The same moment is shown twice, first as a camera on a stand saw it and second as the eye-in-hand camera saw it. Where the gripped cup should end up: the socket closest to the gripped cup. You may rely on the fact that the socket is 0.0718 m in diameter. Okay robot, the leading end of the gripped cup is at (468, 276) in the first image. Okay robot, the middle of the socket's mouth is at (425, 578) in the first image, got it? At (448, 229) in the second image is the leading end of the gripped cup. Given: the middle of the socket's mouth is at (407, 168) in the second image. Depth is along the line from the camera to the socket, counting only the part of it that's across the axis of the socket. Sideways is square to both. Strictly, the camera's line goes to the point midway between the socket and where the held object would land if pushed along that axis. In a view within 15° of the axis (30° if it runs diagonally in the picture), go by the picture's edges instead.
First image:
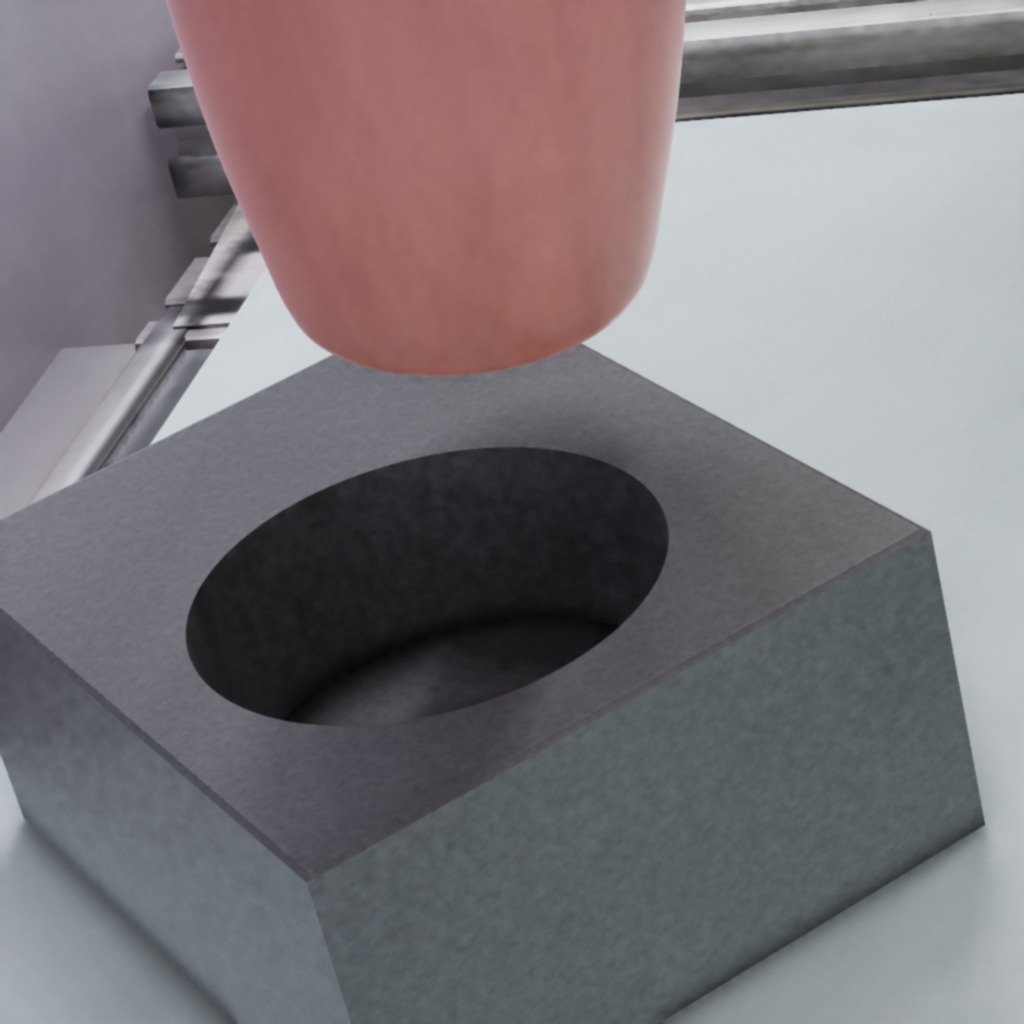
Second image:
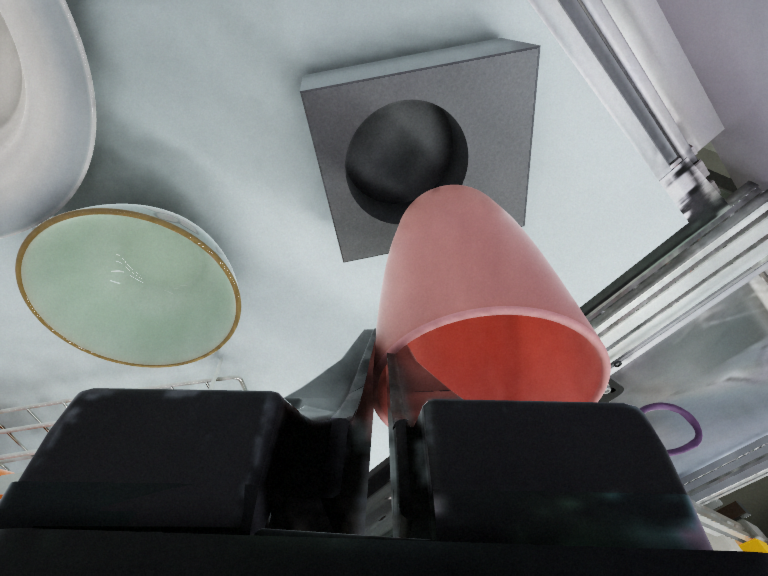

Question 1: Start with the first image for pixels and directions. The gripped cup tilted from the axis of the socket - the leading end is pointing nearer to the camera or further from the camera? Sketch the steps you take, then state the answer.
Leading end at (468, 276)
30 mm back along its center line: (444, 99)
If it were straight, that would be at (421, 91)
The difference has a component of 11.0 px nearer to the camera
At about 2.8 px/mm, that's 11.0 / 2.8 = 3.9 mm
Its tail end leans asin(3.9 / 30) = 7° that way, so its leading end points further from the camera
Final answer: further

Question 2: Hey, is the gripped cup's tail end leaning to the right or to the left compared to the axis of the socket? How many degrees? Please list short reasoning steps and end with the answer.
Leading end at (468, 276)
30 mm back along its center line: (444, 99)
If it were straight, that would be at (421, 91)
The difference has a component of 19.8 px to the right
At about 7.1 px/mm, that's 19.8 / 7.1 = 2.8 mm
Its tail end leans asin(2.8 / 30) = 5° that way, so its leading end points to the left
Final answer: 5° right

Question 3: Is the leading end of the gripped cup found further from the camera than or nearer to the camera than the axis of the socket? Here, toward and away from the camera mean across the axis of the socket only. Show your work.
The first image: leading end at (468, 276), socket at (425, 578)
The second image: leading end at (448, 229), socket at (407, 168)
Let g be the gap along the axis, d the offset away from the first image's camera, and s the offset to the right in the first image
s ≈ 17.3 mm
In the first image it looks 40.8 mm out along the axis: 0.86 g + 0.51 d - 0.01 s = 40.8
In the second image it looks 3.4 mm across the axis (right is positive): 0.69 d - 0.72 s = 3.4
Solving: g = 34.0 mm, d = 23.0 mm
Final answer: further
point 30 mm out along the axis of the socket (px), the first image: (377, 401)
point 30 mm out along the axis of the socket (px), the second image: (418, 188)
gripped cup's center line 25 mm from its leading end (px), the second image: (454, 256)
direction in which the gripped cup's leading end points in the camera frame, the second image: [0.01, -0.64, 0.77]
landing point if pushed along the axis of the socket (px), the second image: (433, 203)
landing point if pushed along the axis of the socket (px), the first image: (518, 473)
